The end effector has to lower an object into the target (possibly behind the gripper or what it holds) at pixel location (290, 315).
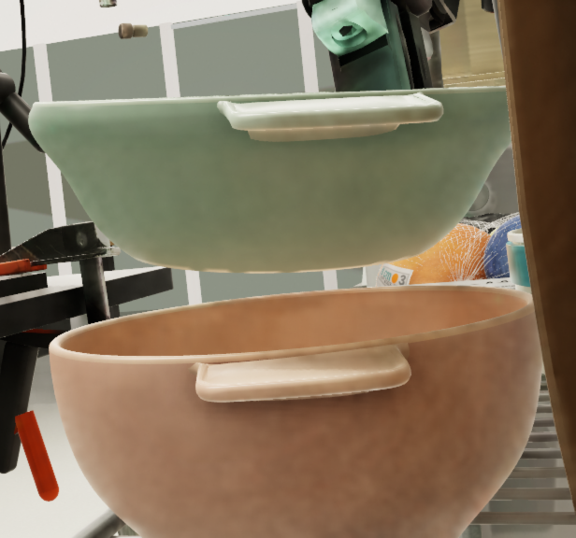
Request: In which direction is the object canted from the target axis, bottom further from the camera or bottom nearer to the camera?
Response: further
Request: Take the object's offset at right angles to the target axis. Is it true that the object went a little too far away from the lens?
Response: Yes
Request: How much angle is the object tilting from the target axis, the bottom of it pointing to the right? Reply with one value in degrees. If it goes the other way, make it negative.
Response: -4.4
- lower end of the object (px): (278,246)
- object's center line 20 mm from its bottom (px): (276,167)
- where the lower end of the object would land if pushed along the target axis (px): (284,313)
